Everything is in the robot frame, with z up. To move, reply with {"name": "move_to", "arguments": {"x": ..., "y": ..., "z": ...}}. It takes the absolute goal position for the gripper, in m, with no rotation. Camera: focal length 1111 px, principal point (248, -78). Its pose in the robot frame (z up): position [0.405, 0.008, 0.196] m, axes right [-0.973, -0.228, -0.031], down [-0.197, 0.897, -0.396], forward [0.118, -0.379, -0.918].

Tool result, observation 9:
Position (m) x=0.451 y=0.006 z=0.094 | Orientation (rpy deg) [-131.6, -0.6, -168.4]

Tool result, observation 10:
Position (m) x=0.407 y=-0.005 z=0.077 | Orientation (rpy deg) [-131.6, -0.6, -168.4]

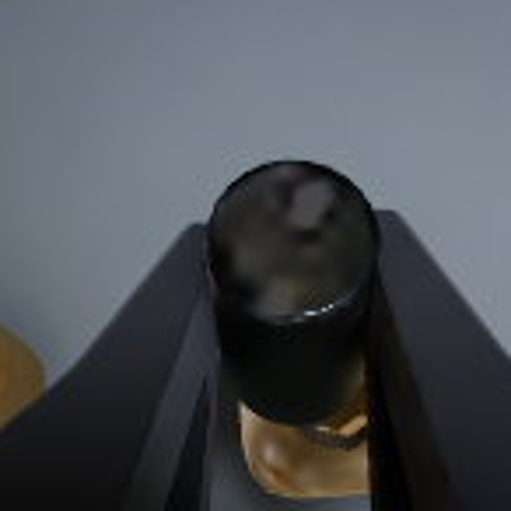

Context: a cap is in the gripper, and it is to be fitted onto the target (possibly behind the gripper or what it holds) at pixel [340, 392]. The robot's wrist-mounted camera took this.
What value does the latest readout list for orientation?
[-131.6, -0.6, -168.4]
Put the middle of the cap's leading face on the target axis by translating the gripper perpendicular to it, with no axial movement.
{"name": "move_to", "arguments": {"x": 0.401, "y": -0.002, "z": 0.077}}
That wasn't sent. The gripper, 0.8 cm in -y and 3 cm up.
{"name": "move_to", "arguments": {"x": 0.407, "y": -0.013, "z": 0.107}}
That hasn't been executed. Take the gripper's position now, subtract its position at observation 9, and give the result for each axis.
x=-0.044 y=-0.011 z=-0.017
